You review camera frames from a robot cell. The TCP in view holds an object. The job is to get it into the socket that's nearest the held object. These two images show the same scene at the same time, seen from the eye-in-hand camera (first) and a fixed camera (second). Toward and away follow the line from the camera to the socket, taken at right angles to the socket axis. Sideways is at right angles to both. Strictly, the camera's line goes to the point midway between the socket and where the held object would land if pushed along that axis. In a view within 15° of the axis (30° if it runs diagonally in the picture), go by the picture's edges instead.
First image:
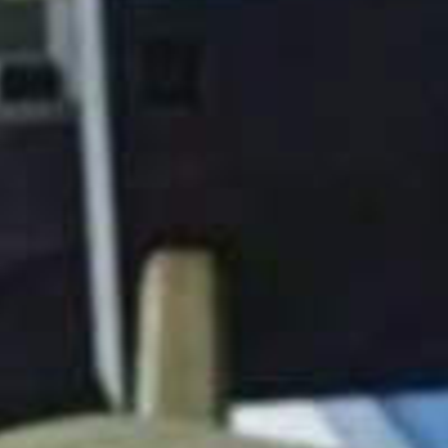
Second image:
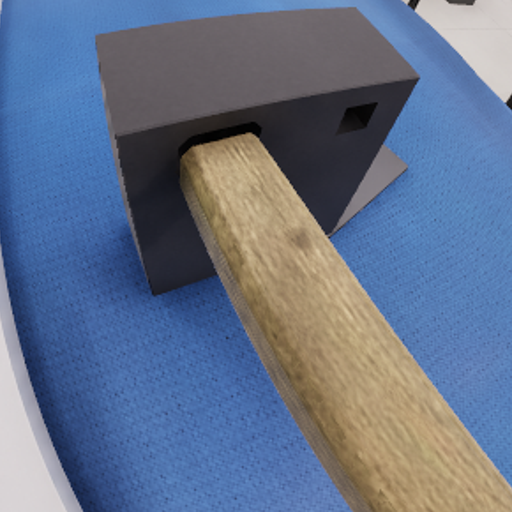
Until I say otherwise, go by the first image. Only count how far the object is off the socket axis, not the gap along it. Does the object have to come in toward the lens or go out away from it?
in

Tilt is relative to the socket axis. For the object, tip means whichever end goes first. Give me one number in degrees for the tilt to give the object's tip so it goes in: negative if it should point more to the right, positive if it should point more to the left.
+7.2°
